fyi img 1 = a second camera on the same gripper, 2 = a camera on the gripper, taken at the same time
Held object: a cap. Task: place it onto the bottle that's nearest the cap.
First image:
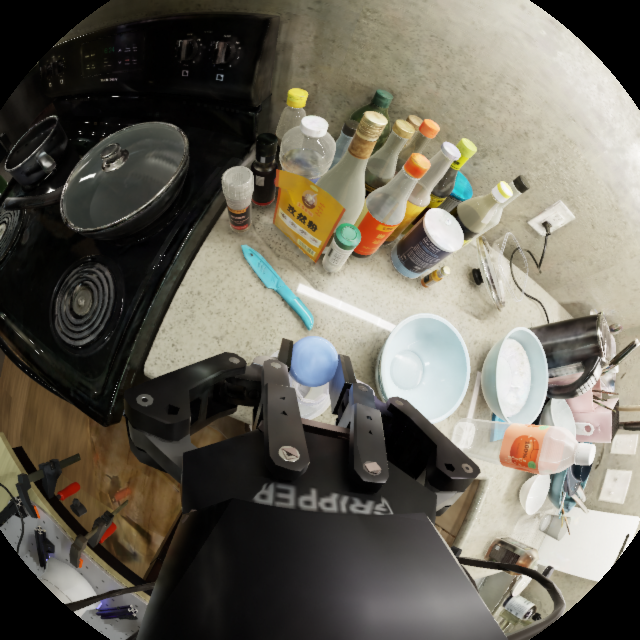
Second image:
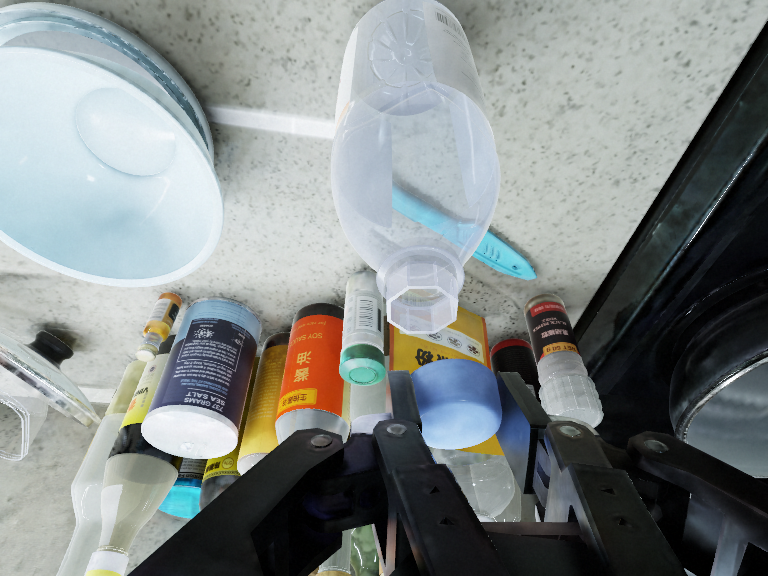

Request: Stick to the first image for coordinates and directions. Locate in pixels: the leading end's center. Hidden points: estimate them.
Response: (310, 362)

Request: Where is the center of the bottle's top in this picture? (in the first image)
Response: (313, 385)

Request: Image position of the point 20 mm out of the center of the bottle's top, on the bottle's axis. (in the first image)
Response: (318, 386)

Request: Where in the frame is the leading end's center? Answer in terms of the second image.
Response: (449, 387)

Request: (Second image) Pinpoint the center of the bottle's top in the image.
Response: (421, 311)

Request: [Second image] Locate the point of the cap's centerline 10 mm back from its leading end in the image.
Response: (453, 412)

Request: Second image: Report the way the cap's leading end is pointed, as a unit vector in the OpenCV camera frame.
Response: [-0.02, -0.68, 0.73]

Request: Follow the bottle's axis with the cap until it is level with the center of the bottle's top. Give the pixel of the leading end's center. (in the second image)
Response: (444, 337)

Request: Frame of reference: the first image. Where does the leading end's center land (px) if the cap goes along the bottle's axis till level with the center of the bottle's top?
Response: (305, 363)

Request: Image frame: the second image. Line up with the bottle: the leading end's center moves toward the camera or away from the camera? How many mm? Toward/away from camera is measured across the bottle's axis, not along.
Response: 15.8 mm toward

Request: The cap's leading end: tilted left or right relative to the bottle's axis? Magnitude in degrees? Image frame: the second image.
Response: 2 deg left

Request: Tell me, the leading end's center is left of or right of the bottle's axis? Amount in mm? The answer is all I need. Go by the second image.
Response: 7.4 mm right

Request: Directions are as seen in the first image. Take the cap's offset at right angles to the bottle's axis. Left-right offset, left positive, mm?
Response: 6.0 mm

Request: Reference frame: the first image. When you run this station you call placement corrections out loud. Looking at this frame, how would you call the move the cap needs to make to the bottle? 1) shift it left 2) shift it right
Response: 2
